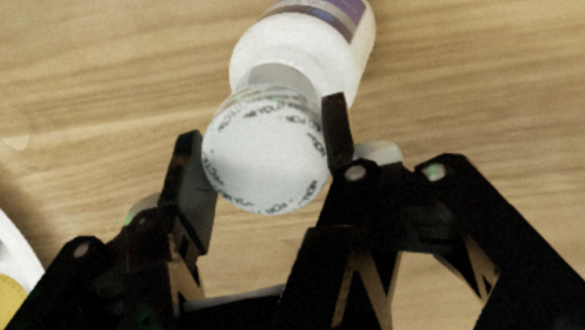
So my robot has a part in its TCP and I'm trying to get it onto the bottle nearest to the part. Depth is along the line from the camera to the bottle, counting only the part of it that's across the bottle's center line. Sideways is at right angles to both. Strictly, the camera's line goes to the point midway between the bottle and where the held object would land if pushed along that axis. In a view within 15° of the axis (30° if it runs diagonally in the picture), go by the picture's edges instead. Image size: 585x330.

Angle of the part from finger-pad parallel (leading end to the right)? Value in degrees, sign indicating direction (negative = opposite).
0

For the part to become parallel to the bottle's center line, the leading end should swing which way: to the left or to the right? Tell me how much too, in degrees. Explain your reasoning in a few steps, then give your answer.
Leading end at [270, 137]
10 mm back along its center line: [267, 150]
If it were straight, that would be at [262, 151]
The difference has a component of 3.5 px to the right
At about 3.2 px/mm, that's 3.5 / 3.2 = 1.1 mm
Its tail end leans asin(1.1 / 10) = 6° that way, so its leading end points to the left
Answer: Right, 6°

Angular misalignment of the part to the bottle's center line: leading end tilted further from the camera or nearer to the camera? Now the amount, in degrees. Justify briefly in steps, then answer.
Leading end at [270, 137]
10 mm back along its center line: [267, 150]
If it were straight, that would be at [262, 151]
The difference has a component of 3.0 px nearer to the camera
At about 2.68 px/mm, that's 3.0 / 2.68 = 1.1 mm
Its tail end leans asin(1.1 / 10) = 6° that way, so its leading end points further from the camera
Answer: Further, 6°

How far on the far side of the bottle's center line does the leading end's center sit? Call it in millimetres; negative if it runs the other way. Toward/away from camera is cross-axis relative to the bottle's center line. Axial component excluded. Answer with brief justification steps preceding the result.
Leading end at [270, 137], bottle at [276, 103]
Gap along the axis ≈ 4.0 mm
Pushed straight on, it lands at [273, 131]
Its miss has a component of 26.2 px further from the camera
Scale that way ≈ 2.64 px/mm
Offset = 26.2 / 2.64 = 9.9 mm
Answer: 9.9

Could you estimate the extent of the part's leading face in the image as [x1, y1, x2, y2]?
[212, 81, 330, 188]

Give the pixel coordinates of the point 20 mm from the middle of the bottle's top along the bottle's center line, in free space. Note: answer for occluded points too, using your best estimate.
[260, 130]

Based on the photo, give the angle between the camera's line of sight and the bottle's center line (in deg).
28°

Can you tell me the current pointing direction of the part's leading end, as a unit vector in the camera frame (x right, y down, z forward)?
[0.18, -0.37, 0.91]

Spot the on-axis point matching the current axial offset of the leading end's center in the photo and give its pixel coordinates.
[273, 108]
